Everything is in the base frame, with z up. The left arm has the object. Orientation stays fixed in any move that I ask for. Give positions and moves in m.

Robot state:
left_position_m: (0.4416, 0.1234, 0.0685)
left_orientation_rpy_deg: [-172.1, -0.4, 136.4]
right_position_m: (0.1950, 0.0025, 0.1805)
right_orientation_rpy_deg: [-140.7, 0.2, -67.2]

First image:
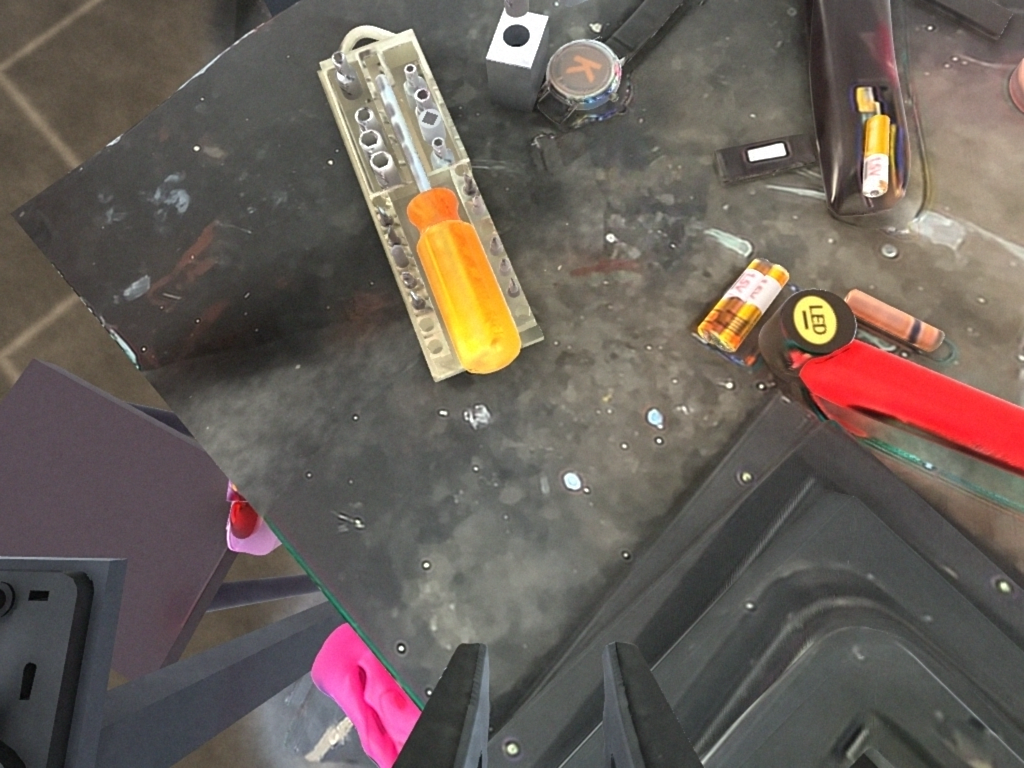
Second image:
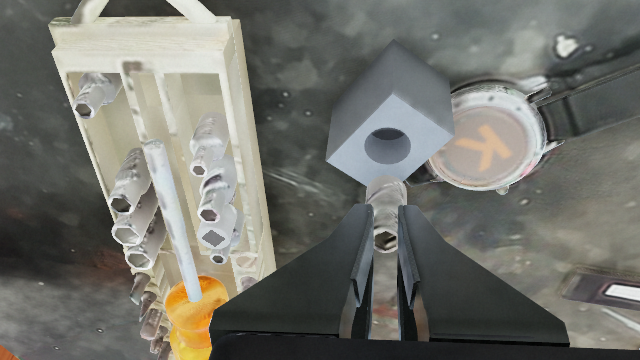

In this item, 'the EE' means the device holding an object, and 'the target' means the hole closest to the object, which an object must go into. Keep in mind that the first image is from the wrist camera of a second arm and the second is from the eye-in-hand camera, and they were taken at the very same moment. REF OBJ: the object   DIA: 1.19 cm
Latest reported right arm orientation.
[-140.7, 0.2, -67.2]

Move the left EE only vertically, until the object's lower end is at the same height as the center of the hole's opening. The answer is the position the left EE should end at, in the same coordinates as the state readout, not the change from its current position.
(0.4416, 0.1234, 0.0503)
